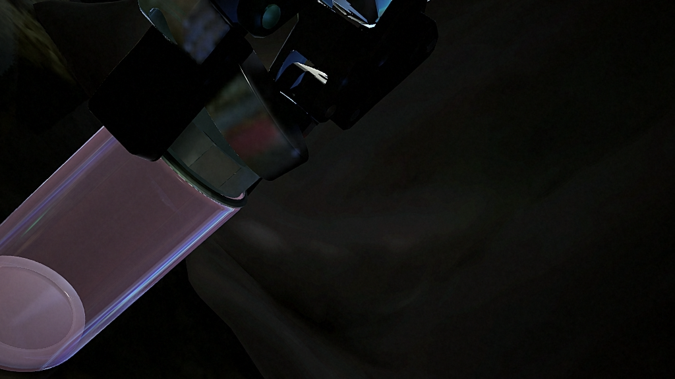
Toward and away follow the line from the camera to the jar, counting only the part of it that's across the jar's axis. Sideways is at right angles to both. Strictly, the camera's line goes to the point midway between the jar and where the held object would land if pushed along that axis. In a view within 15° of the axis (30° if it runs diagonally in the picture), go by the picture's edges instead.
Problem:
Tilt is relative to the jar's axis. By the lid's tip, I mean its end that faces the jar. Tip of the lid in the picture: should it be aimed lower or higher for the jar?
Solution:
lower
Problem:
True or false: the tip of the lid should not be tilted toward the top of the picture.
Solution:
True
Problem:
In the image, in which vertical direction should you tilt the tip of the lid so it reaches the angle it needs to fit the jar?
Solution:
Down
